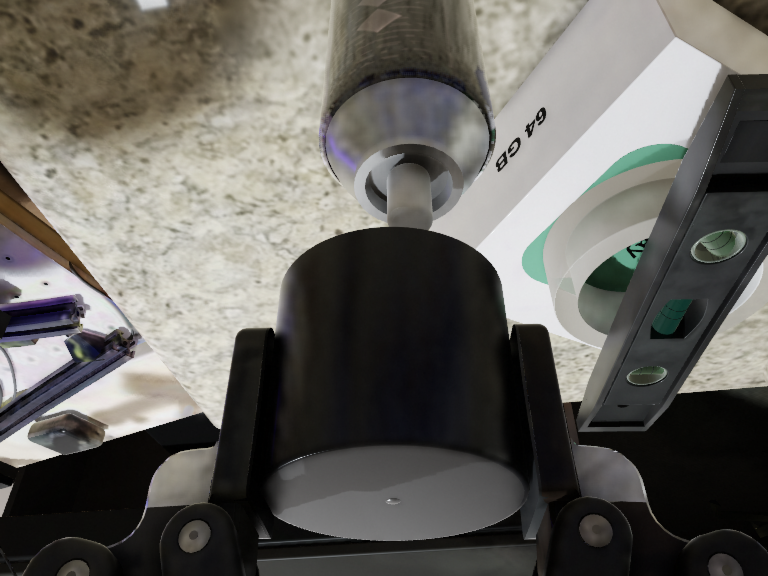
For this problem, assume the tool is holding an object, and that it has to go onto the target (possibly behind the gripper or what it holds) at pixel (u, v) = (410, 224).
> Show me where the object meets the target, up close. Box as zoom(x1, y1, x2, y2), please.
zoom(210, 130, 540, 460)
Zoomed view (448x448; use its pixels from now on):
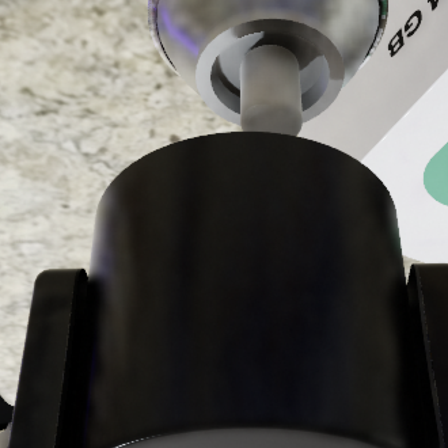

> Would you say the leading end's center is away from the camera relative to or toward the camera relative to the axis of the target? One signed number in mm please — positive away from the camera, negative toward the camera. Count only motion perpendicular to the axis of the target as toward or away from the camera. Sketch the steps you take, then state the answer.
Leading end at [246, 232], target at [271, 127]
Gap along the axis ≈ 26.7 mm
Pushed straight on, it lands at [244, 121]
Its miss has a component of 7.4 px toward the camera
Scale that way ≈ 3.69 px/mm
Offset = 7.4 / 3.69 = 2.0 mm
Final answer: -2.0

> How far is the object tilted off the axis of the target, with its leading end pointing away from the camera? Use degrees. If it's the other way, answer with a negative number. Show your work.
Leading end at [246, 232]
30 mm back along its center line: [247, 392]
If it were straight, that would be at [248, 391]
The difference has a component of 1.2 px away from the camera
At about 3.12 px/mm, that's 1.2 / 3.12 = 0.4 mm
Its tail end leans asin(0.4 / 30) = 1° that way, so its leading end points toward the camera
Final answer: -1
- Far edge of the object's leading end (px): [249, 311]
